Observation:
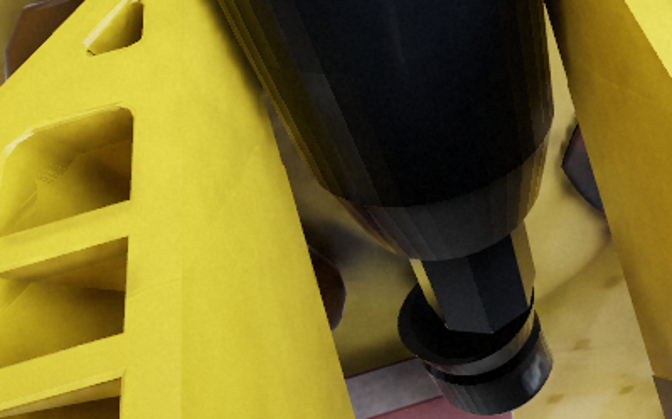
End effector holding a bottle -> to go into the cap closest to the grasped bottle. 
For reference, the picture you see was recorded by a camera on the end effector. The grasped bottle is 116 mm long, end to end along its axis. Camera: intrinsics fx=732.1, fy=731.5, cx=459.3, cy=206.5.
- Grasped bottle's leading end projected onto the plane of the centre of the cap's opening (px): [495, 319]
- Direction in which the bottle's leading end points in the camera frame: [0.20, 0.67, 0.72]
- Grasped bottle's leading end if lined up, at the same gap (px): [450, 275]
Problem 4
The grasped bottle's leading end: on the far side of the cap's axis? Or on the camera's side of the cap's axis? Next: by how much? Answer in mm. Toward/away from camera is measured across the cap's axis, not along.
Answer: 5 mm to the camera's side
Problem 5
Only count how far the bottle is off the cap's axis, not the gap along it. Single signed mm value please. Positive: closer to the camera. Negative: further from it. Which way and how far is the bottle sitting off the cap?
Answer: 5
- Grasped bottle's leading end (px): [481, 287]
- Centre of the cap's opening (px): [465, 307]
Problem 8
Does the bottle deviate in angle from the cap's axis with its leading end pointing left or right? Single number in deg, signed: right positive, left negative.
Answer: -4
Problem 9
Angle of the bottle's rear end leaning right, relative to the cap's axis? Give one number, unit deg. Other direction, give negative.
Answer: 4
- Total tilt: 4°
